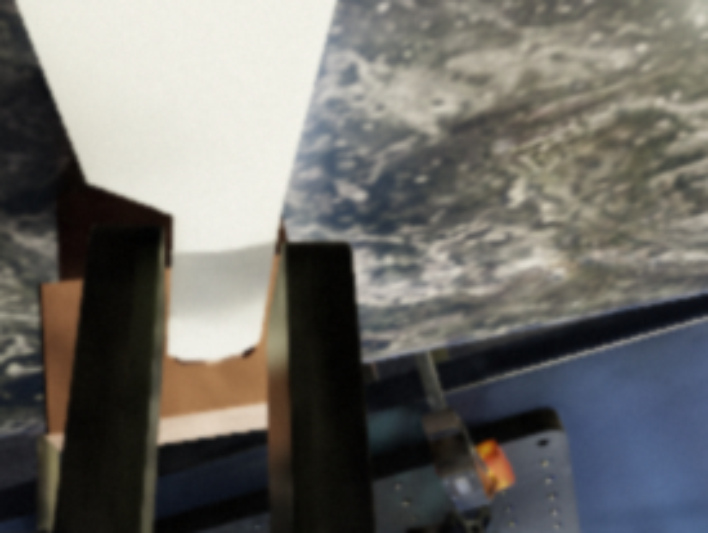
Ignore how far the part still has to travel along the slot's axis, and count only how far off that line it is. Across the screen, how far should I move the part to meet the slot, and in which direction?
1.4 mm to the right
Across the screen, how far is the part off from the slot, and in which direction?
1.4 mm to the left
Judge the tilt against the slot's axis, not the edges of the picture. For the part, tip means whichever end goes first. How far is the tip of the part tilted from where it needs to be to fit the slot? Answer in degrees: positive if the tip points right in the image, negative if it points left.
+3°
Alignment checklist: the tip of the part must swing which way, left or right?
left
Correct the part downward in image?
No
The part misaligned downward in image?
Yes
